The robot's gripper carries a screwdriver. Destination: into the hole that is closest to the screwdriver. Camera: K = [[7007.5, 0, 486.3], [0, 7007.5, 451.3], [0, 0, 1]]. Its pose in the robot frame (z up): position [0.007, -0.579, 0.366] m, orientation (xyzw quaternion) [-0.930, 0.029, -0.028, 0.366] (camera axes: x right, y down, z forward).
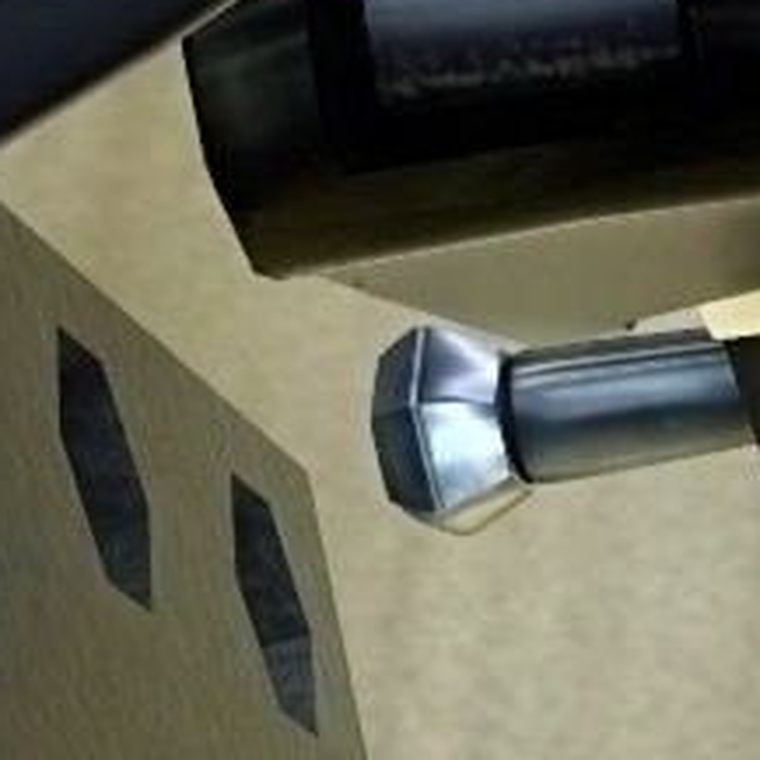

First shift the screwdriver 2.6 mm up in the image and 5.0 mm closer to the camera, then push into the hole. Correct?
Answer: No. Tilt the screwdriver's rear end 6 degrees up in the image and 5 degrees farther from the camera, pivoting on its leading end. Then make that move, and push it straight in.

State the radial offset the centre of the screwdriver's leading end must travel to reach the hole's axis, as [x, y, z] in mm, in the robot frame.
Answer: [-1.8, -1.6, 5.1]

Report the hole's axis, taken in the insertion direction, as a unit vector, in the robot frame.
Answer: [-0.94, 0.00, -0.34]

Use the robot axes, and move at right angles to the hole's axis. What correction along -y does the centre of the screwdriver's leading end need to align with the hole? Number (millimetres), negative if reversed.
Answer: 1.6

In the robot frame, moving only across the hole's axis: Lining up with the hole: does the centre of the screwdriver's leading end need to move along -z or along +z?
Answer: +z
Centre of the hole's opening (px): [104, 470]
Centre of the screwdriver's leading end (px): [391, 439]
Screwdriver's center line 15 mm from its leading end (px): [651, 399]
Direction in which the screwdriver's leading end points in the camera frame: [-0.95, 0.15, 0.27]
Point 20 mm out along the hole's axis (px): [449, 374]
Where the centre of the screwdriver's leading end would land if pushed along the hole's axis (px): [137, 510]
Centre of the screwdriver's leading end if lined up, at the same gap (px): [361, 398]
